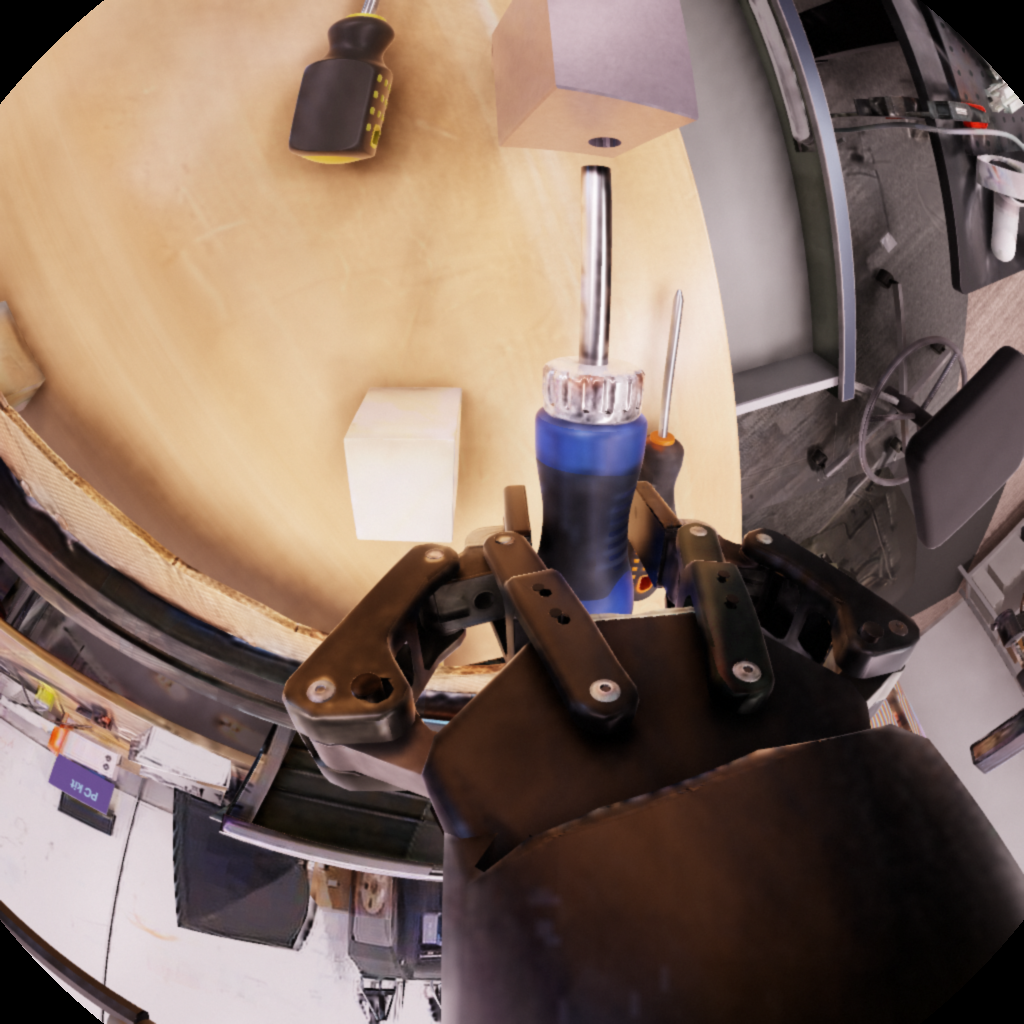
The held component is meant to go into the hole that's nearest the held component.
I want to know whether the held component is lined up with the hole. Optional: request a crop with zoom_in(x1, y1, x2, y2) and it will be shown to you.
zoom_in(540, 100, 700, 260)
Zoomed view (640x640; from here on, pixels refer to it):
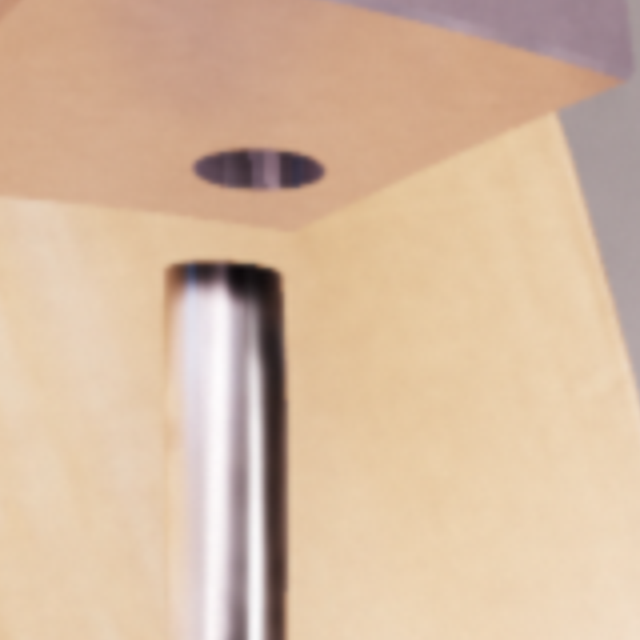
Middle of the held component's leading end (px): [223, 272]
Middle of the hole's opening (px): [259, 170]
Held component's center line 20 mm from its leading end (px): [224, 546]
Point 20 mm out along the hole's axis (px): [276, 429]
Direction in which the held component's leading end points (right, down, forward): [-0.02, -0.87, -0.50]
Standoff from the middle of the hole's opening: 8.8 mm
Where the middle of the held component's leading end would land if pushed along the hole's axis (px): [215, 160]
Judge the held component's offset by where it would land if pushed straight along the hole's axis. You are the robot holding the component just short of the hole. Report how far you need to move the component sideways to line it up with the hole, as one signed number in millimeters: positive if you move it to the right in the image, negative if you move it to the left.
+2.9 mm
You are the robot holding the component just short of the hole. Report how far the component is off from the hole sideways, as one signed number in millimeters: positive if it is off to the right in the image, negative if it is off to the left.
-2.9 mm
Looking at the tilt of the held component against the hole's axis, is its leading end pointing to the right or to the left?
Right
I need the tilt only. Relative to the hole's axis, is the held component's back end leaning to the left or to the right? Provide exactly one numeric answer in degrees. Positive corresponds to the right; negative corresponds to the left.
-3
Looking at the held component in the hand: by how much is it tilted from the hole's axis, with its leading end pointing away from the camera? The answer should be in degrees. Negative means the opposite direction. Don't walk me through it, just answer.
-3
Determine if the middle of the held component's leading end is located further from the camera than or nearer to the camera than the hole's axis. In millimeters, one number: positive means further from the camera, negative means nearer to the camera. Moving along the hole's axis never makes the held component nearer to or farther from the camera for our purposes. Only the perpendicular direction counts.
-2.3
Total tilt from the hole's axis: 4°
